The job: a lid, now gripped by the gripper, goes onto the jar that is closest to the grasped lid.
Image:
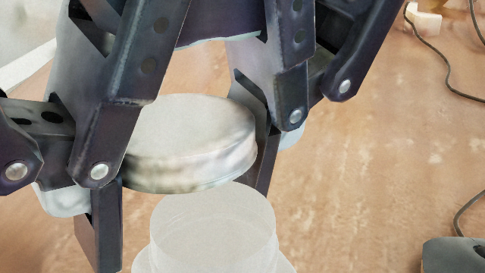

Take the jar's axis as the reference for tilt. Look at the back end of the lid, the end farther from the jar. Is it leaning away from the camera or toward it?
Away
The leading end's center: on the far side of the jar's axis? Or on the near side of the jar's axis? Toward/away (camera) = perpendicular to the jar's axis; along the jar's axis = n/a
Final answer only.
Far side
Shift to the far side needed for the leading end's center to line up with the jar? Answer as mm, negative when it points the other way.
-12.9
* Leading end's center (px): [180, 153]
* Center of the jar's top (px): [213, 218]
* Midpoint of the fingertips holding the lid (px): [171, 231]
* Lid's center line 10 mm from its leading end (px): [178, 122]
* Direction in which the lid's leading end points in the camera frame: [0.02, 0.90, 0.44]
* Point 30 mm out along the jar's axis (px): [209, 130]
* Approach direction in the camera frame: [0.00, 0.84, 0.55]
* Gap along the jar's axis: 14.4 mm
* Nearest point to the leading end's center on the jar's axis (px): [211, 178]
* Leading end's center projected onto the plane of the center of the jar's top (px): [183, 192]
